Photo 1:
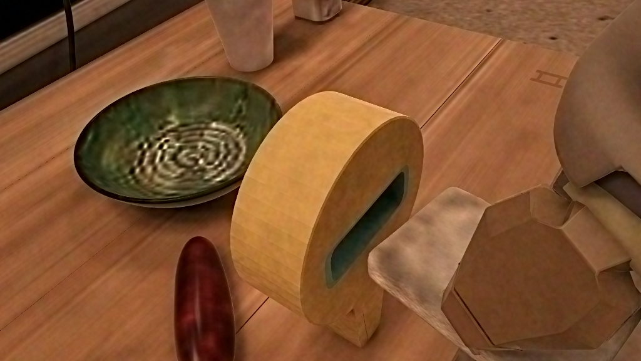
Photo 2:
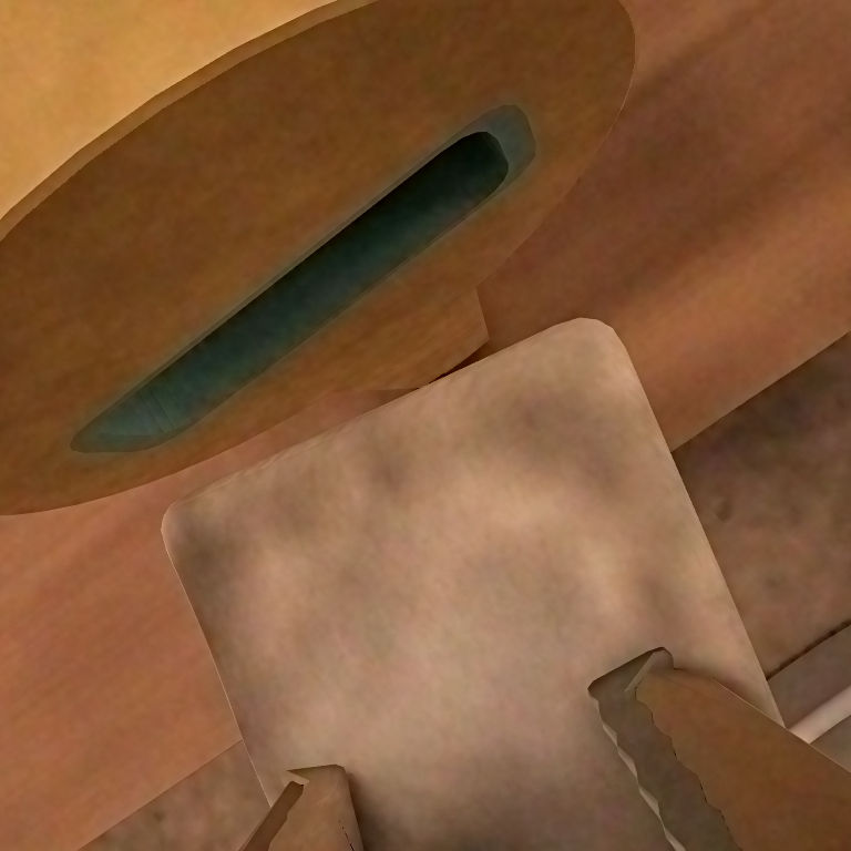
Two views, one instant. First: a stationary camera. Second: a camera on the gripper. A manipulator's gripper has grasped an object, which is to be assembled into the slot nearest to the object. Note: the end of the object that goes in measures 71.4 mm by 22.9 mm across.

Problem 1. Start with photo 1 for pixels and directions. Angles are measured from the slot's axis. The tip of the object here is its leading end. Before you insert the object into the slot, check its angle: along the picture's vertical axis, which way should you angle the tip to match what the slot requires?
Down
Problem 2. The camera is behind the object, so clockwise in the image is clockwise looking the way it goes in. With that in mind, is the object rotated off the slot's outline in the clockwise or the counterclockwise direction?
It's rotated off in the counterclockwise direction.
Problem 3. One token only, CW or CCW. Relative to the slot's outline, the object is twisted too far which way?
CCW
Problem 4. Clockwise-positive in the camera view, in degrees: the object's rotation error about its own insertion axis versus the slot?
-2°
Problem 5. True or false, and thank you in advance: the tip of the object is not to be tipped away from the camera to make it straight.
True
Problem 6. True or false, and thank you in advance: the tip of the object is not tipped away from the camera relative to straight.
False
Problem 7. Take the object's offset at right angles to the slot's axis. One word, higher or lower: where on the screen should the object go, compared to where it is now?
lower
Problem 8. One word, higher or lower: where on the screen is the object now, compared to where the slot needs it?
higher
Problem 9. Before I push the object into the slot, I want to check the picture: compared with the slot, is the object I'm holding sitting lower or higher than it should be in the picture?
higher
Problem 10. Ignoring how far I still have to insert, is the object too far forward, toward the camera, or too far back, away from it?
It's too far forward.
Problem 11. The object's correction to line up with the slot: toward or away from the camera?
Away
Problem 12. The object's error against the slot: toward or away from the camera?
Toward
